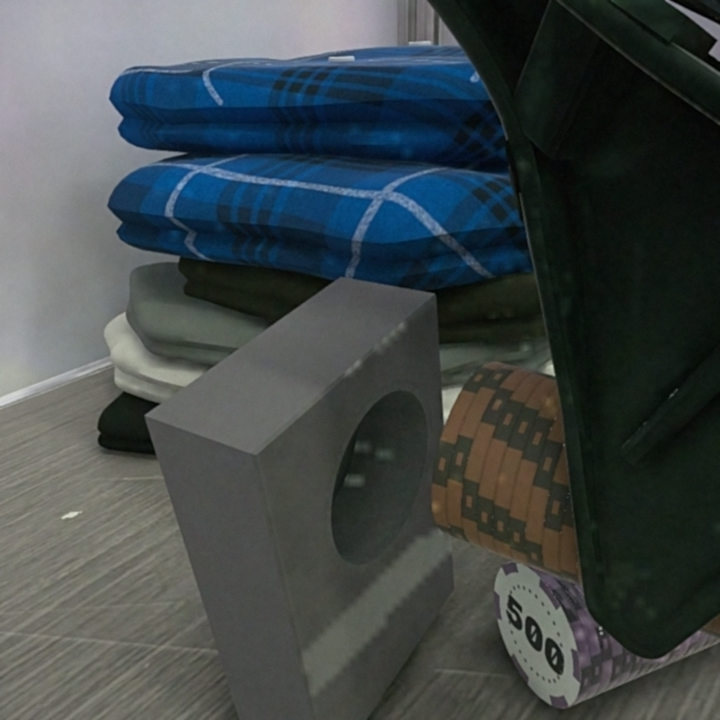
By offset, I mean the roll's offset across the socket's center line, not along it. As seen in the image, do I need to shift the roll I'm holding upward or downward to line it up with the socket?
downward

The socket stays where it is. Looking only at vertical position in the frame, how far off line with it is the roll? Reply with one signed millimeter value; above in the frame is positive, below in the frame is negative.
+12.5 mm

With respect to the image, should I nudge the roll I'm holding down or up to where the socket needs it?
down

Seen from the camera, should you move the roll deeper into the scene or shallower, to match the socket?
Deeper
